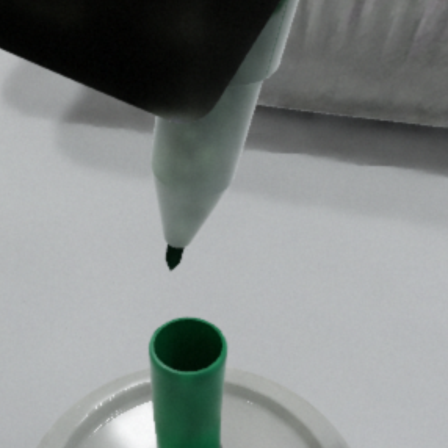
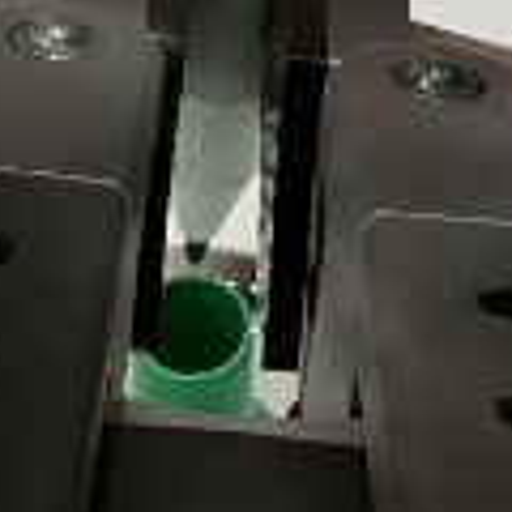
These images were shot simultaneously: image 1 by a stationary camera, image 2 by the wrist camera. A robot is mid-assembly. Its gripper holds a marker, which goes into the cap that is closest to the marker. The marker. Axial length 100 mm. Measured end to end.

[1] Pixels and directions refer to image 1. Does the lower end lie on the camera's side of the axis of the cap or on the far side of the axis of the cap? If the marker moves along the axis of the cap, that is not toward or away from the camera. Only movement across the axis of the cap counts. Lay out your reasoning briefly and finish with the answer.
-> Image 1: lower end at [170, 272], cap at [188, 344]
Image 2: lower end at [193, 268], cap at [191, 326]
Let g be the gap along the axis, d the offset away from image 1's camera, and s the offset to the right in image 1
s ≈ -2.2 mm
In image 1 it looks 8.4 mm out along the axis: 0.66 g + 0.75 d + 0.02 s = 8.4
In image 2 it looks 0.2 mm across the axis (right is positive): -0.97 d + 0.25 s = 0.2
Solving: g = 13.7 mm, d = -0.8 mm
Answer: Camera's side
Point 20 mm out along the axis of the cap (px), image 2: [190, 202]
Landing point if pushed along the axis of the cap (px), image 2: [194, 350]
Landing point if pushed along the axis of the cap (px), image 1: [171, 349]
